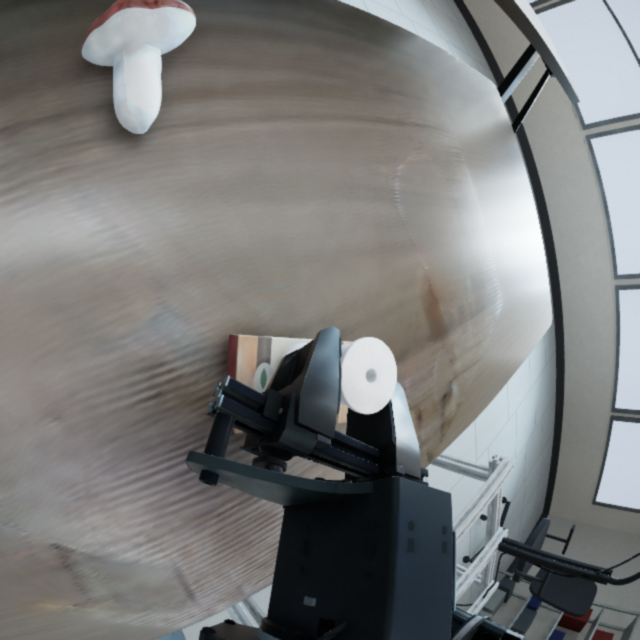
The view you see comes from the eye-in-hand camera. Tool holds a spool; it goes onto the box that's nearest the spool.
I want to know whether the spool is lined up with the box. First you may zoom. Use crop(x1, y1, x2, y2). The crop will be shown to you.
crop(180, 230, 430, 480)
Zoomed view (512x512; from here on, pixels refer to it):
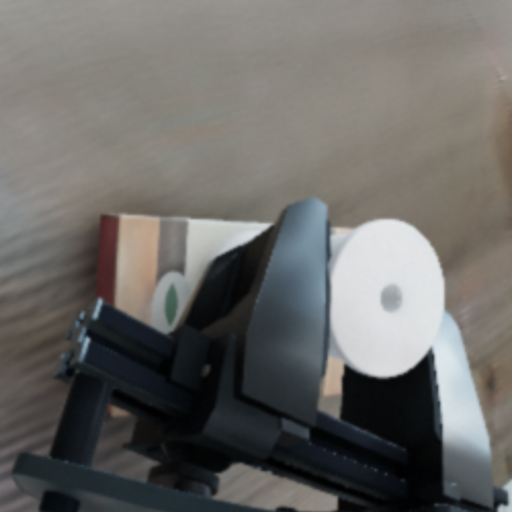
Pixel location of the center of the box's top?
(251, 317)
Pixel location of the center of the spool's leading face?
(255, 291)
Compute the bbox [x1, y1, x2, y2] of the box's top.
[111, 214, 366, 419]
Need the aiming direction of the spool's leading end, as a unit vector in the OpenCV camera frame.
[-0.56, 0.10, 0.82]
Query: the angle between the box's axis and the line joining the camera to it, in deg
33.2
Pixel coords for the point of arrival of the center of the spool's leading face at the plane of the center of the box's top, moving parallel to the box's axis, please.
(245, 289)
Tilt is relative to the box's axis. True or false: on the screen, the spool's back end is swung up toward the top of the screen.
True
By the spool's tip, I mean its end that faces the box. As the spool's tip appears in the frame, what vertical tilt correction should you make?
Tip tilted up
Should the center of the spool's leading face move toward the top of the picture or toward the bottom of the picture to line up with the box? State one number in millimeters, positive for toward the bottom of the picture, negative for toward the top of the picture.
+6.5
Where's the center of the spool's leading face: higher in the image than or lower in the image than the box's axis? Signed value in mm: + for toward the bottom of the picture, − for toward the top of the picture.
-6.5
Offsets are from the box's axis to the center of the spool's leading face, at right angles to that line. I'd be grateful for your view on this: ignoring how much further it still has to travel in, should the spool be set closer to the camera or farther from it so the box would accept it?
farther
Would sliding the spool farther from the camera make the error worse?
No
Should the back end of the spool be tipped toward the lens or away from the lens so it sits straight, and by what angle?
Away from the lens, 2.2°
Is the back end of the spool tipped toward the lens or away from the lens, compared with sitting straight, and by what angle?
Toward the lens, 2.2°
